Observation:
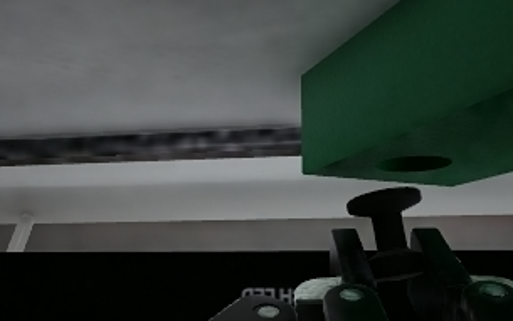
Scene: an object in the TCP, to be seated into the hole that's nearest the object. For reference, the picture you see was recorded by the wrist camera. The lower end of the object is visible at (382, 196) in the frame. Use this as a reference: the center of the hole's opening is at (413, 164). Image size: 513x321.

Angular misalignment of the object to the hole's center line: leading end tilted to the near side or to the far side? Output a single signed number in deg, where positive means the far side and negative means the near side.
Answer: 2
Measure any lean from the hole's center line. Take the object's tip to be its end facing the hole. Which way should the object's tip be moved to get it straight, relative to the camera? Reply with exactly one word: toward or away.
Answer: toward
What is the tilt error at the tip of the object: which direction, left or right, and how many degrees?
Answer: Left, 9°
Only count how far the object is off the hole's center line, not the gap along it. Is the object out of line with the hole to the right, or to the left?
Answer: left
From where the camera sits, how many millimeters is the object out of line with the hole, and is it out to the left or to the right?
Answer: 8 mm, to the left
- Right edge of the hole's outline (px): (452, 162)
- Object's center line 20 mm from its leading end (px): (396, 269)
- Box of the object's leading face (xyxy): [345, 185, 420, 205]
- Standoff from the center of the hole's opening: 9 mm
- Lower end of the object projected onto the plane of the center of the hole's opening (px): (381, 162)
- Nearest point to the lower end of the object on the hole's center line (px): (414, 197)
